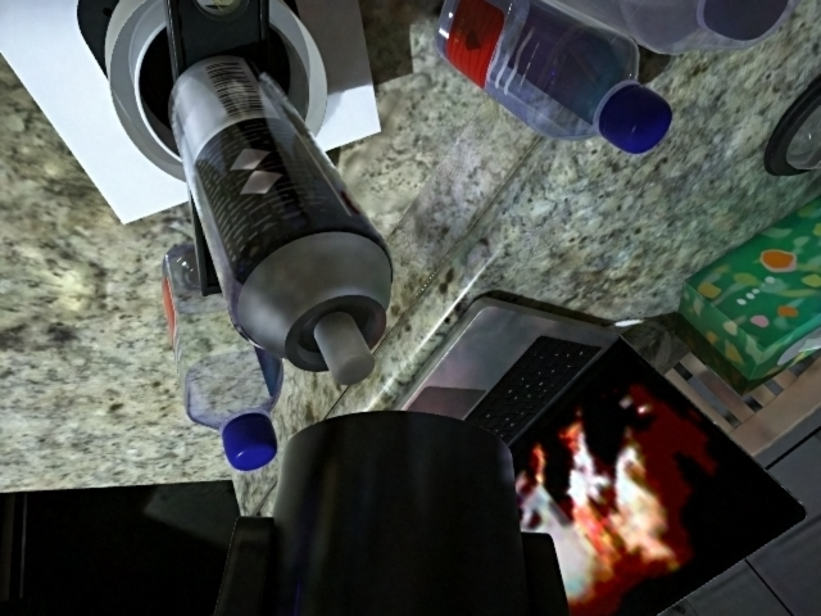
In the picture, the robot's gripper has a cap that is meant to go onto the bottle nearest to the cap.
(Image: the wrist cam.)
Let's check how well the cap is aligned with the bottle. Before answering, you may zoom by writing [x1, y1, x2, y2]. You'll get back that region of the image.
[200, 226, 590, 616]
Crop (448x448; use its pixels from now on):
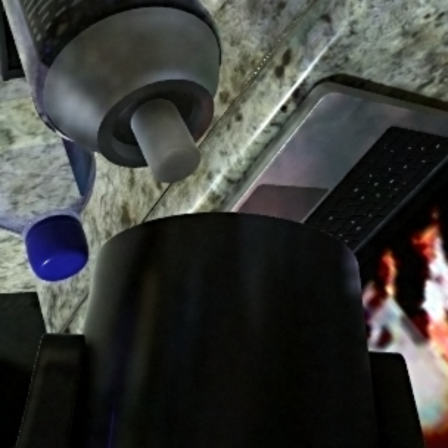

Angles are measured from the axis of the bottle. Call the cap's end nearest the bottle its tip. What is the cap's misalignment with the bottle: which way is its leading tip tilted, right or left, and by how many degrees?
Right, 26.0 degrees

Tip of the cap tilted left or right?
Right
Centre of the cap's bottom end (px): (227, 273)
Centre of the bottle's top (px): (178, 168)
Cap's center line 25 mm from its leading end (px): (222, 414)
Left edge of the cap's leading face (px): (103, 281)
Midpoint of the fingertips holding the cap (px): (221, 349)
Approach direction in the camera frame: [-0.42, -0.66, 0.62]
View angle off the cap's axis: 67.4 degrees
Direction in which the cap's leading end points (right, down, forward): [0.01, -0.77, 0.64]
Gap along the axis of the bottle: 28.3 mm
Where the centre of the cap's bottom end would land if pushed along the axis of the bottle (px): (176, 168)
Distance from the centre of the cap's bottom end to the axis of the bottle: 0.6 mm
